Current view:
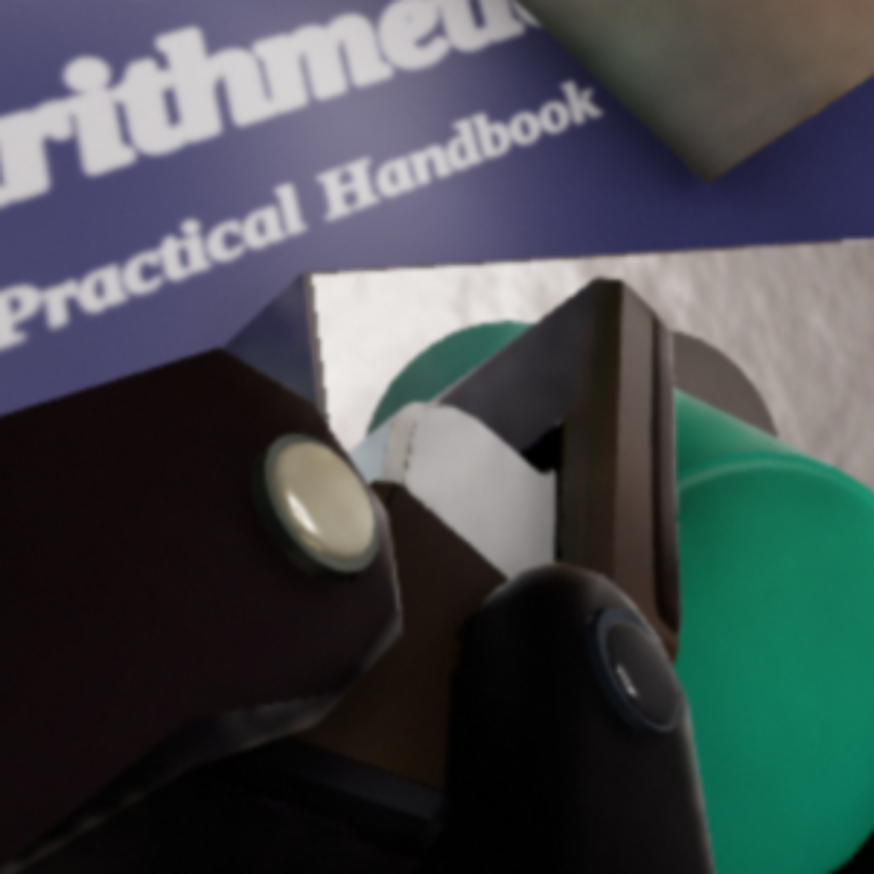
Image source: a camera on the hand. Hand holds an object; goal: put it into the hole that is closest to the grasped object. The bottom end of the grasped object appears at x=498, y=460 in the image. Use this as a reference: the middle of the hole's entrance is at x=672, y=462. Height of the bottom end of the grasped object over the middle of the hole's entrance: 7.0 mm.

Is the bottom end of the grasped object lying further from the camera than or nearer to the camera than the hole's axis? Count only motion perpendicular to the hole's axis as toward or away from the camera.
Nearer
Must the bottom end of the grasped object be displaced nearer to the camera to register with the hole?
No
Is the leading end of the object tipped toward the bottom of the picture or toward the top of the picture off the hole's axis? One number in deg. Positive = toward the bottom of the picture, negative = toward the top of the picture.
-19.3
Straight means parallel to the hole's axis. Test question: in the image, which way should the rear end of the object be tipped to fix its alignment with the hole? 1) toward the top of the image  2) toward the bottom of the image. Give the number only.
1
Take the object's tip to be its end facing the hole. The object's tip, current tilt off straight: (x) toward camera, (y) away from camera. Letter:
y
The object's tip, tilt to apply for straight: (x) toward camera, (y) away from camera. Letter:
x
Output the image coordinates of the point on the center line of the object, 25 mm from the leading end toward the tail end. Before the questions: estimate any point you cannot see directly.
x=574, y=529
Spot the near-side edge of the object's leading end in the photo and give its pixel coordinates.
x=359, y=495
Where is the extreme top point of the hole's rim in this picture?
x=628, y=332
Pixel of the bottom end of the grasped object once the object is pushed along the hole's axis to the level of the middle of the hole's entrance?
x=472, y=470
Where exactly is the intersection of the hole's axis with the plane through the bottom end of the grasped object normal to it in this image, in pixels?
x=703, y=452
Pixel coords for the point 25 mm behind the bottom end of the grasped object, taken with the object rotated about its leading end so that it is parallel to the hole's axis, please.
x=609, y=416
